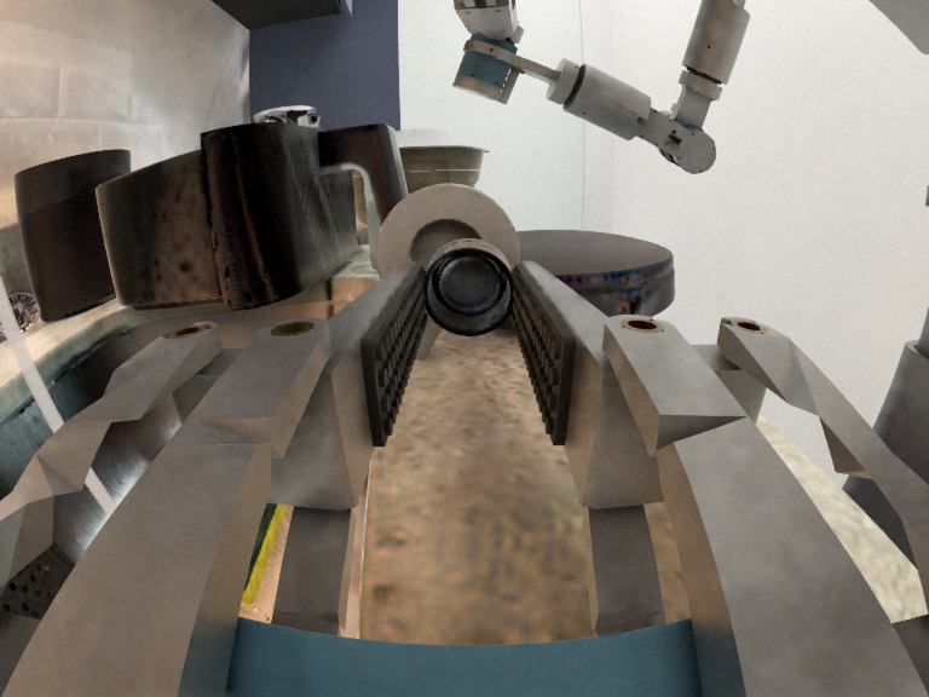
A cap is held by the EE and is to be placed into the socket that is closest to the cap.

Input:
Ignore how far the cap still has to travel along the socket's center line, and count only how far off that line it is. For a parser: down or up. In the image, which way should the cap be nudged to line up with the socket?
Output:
up
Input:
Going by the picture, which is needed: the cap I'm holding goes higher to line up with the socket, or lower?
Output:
higher
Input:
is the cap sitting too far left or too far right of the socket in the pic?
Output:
too far right
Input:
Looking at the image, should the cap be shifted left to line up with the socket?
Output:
Yes
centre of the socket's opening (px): (447, 257)
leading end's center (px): (469, 279)
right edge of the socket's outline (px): (486, 257)
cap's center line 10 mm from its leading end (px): (469, 289)
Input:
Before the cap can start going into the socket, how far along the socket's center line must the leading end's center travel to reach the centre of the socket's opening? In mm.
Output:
Hard to tell from nearly end-on: probably 7 to 24 mm. A side view would help.
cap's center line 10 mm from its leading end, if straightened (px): (469, 287)
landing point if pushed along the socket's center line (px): (468, 264)
